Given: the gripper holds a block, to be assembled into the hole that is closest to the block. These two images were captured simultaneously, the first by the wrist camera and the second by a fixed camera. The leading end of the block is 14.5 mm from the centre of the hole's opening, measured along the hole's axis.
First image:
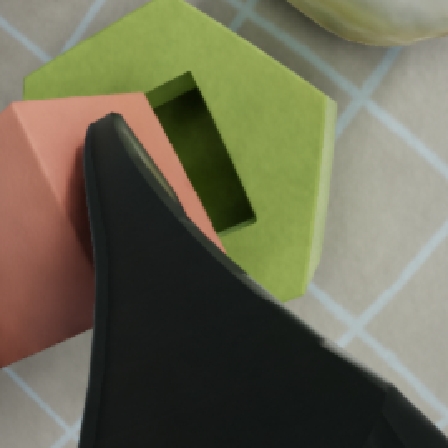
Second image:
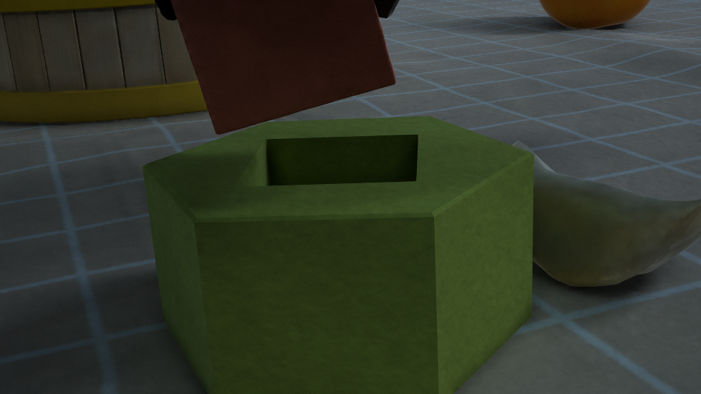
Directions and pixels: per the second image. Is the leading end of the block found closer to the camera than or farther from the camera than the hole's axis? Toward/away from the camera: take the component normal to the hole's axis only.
Closer
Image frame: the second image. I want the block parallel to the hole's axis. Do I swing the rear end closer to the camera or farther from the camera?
Closer
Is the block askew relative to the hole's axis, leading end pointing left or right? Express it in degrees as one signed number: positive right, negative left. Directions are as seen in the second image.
12.7
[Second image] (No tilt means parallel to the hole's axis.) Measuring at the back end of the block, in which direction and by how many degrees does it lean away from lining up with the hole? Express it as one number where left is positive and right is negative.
+12.7°
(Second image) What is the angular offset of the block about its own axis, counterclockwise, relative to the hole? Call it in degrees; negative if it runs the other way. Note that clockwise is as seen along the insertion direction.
5.1
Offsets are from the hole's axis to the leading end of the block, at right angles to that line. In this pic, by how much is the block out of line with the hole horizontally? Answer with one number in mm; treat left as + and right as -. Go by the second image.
+3.9 mm
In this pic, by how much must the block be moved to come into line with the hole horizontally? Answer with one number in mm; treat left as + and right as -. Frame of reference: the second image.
-3.9 mm
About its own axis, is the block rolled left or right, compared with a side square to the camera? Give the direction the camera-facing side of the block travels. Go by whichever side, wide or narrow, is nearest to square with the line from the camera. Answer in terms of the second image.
Left
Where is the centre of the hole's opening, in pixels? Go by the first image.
(154, 177)
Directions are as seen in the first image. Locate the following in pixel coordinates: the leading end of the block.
(123, 209)
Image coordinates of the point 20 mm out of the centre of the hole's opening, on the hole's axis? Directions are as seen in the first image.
(117, 185)
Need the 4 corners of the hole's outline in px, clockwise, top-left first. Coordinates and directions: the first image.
(60, 138), (189, 69), (258, 222), (119, 278)
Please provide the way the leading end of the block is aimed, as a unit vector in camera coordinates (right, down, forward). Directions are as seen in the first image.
[0.63, -0.17, 0.76]
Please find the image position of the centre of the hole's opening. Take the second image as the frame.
(333, 158)
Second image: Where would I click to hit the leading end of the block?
(310, 95)
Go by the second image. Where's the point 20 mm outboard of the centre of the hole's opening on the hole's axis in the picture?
(327, 64)
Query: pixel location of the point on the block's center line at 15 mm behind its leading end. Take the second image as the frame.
(288, 23)
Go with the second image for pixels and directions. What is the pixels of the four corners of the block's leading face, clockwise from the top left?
(239, 103), (389, 60), (397, 85), (216, 137)
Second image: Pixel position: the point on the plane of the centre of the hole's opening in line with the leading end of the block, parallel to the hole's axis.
(315, 164)
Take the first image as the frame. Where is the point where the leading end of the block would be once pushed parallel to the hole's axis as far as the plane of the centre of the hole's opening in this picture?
(149, 201)
